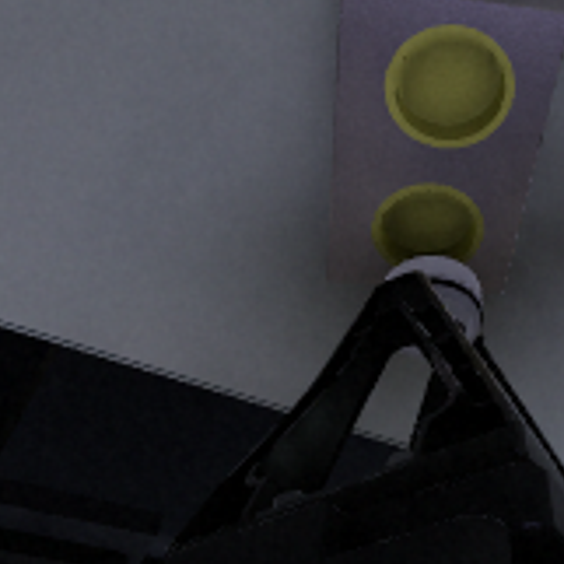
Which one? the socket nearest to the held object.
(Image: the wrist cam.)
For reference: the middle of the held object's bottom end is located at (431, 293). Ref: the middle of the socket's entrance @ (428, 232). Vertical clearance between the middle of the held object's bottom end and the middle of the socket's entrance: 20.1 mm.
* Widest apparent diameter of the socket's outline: 96 px
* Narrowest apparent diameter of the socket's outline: 78 px
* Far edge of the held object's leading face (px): (433, 329)
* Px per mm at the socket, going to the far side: 2.8
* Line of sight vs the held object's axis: 42°
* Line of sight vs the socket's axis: 35°
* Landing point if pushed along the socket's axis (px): (428, 249)
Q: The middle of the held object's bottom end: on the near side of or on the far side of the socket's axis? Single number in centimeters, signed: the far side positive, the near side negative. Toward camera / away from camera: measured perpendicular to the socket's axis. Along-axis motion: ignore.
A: 0.63
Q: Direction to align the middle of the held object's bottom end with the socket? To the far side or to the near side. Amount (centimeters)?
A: Near side, 0.63 cm
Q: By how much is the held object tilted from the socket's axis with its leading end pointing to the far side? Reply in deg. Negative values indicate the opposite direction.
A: -1
